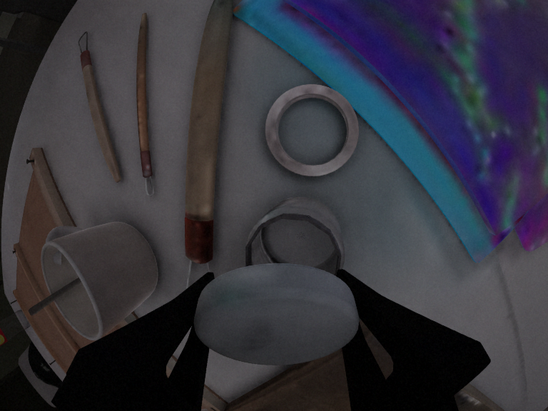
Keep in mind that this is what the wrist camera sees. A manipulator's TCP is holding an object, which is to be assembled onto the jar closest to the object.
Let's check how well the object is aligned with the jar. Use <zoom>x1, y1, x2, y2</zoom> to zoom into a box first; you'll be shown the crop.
<zoom>130, 140, 370, 380</zoom>
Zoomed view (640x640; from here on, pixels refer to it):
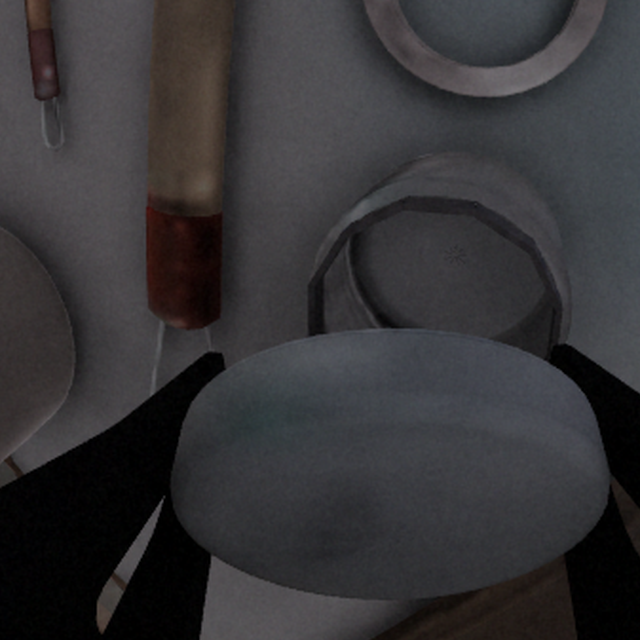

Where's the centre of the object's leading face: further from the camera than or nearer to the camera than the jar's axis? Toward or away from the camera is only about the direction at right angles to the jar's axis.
further

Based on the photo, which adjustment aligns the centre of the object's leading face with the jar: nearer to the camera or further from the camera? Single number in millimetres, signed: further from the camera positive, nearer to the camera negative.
-2.2

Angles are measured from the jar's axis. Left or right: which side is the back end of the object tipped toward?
Right

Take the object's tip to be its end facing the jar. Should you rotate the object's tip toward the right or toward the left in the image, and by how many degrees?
Toward the right, 16°

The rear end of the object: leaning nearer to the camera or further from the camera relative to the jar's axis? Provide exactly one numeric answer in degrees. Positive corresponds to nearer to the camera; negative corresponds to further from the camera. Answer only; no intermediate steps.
-19

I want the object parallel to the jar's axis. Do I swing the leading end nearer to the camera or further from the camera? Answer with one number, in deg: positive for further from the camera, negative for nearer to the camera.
19

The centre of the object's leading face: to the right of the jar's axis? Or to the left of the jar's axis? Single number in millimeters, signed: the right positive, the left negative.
0.9
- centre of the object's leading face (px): (390, 468)
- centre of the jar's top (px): (430, 330)
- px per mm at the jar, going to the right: 4.8
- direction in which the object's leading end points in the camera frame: [-0.01, -0.54, 0.84]
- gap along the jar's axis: 44.6 mm
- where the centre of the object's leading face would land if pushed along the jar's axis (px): (431, 340)
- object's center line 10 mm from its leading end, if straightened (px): (375, 511)
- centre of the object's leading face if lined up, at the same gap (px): (387, 455)
